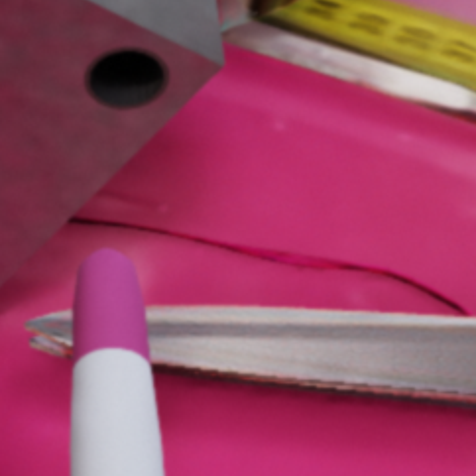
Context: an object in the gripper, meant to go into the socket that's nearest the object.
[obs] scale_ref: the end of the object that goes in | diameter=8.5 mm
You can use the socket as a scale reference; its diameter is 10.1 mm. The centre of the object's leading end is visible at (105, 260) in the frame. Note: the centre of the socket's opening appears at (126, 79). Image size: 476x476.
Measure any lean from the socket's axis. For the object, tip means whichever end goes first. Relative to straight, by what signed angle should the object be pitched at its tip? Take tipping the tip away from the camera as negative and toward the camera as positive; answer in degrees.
+7°

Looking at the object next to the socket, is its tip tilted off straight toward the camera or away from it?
Its tip is tilted off away from the camera.

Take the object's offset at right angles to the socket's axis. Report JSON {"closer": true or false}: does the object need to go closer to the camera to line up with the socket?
{"closer": false}

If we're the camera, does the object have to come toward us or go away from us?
away from us

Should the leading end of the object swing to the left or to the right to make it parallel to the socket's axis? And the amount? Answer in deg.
Right, 1°

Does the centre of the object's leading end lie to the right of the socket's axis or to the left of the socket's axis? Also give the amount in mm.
Left, 3.6 mm

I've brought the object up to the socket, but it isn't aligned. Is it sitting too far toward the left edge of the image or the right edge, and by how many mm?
The left edge, 3.6 mm

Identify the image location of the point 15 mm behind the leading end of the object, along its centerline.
(111, 359)

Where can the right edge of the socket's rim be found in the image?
(164, 76)

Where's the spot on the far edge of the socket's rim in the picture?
(127, 105)

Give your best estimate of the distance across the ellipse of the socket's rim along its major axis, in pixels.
75 px

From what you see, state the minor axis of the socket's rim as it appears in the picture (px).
54 px

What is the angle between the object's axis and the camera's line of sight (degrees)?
46°

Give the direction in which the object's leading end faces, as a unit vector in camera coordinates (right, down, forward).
[0.05, -0.70, 0.72]

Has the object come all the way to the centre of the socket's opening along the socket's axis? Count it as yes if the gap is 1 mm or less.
No

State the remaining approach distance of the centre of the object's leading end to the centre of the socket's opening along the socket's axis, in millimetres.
32.7 mm

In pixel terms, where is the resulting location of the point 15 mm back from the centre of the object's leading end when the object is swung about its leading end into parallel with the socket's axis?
(109, 368)

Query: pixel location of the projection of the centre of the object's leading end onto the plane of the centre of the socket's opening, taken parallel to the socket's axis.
(99, 70)
